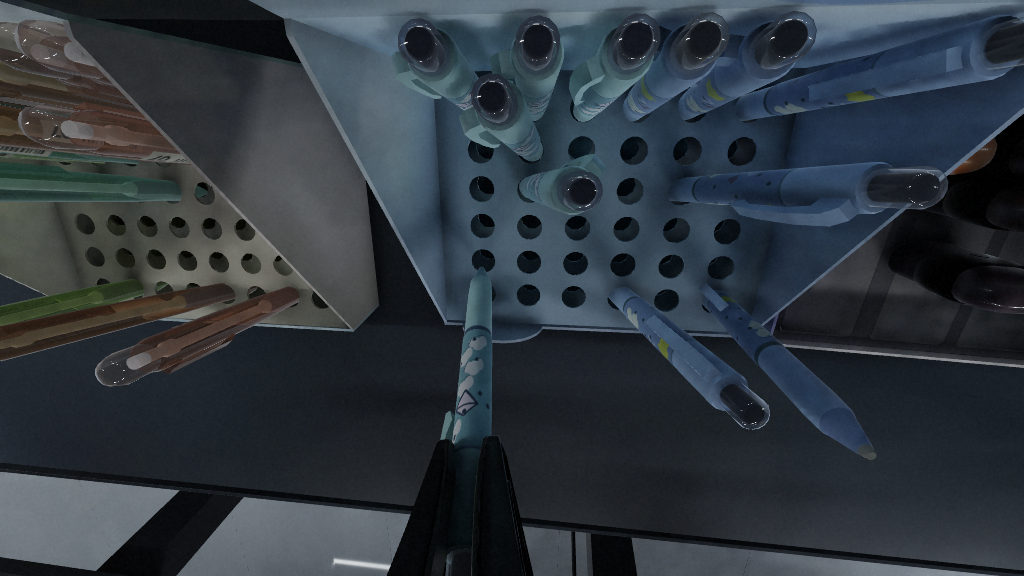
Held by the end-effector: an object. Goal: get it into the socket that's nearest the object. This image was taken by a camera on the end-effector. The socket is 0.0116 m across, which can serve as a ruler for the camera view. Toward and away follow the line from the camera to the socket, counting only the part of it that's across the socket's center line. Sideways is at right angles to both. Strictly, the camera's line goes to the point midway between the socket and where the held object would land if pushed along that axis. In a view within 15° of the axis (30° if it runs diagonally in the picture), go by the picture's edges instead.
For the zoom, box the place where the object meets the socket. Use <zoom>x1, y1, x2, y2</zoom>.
<zoom>430, 230, 530, 330</zoom>
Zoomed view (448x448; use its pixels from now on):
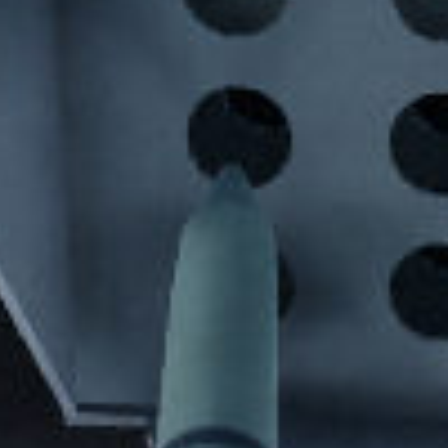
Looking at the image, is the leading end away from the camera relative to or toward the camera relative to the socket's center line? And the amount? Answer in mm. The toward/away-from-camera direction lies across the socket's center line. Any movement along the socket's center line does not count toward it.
away, 2 mm
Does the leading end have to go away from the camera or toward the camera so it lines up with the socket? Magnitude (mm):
toward, 2 mm
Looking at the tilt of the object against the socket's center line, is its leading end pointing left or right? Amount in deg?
left, 13°
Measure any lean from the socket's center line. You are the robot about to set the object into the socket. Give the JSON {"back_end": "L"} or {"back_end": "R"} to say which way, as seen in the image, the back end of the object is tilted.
{"back_end": "R"}
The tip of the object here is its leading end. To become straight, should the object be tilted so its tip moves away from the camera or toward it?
It should be tilted so its tip moves away from the camera.
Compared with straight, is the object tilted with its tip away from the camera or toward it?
It's tilted with its tip toward the camera.
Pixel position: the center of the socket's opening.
(239, 138)
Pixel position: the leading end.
(232, 172)
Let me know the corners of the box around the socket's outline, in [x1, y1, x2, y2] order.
[185, 86, 292, 189]
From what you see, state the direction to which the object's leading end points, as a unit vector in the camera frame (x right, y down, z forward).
[-0.03, -0.55, 0.84]
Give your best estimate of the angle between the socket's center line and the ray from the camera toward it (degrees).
21°
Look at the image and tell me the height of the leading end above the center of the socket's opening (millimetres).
5 mm
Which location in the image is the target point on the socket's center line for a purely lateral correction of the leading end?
(230, 152)
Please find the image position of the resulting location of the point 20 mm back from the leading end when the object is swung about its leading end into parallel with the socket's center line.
(194, 238)
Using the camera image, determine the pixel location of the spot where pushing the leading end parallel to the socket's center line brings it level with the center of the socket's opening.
(240, 157)
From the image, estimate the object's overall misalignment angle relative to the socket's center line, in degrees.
15°
